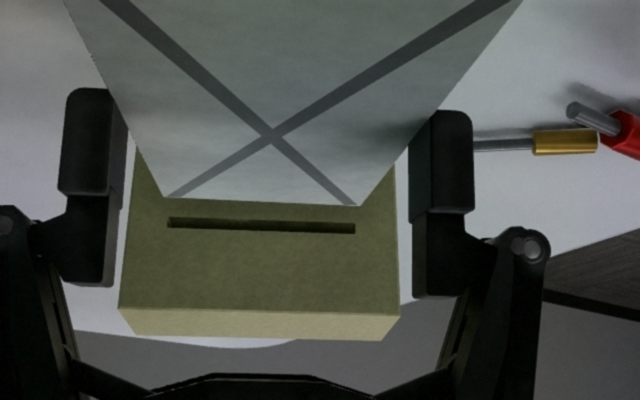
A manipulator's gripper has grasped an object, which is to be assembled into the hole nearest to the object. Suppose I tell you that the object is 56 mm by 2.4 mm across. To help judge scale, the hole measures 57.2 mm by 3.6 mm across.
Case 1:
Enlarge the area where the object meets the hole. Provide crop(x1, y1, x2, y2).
crop(30, 0, 400, 370)
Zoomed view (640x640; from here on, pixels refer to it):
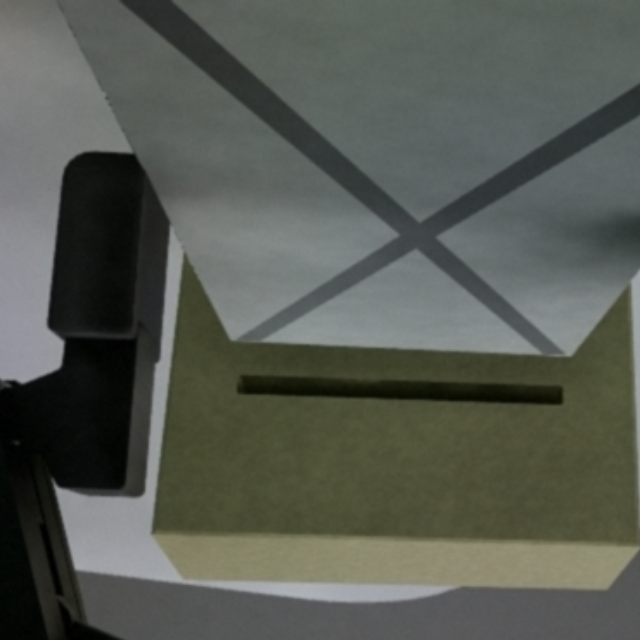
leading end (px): (403, 341)
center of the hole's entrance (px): (401, 389)
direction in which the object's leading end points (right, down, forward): [-0.10, 0.21, 0.97]
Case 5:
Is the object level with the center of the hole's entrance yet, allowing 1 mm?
no
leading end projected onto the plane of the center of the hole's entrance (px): (402, 379)
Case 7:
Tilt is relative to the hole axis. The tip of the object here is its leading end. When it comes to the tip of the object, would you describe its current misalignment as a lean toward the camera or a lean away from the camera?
Away
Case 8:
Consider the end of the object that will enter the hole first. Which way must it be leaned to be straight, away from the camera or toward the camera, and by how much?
Toward the camera, 11°
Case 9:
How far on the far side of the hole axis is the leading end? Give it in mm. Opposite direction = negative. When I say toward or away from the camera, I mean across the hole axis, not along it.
2.0
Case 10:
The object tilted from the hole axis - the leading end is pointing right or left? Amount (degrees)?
1° left
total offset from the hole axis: 2.0 mm
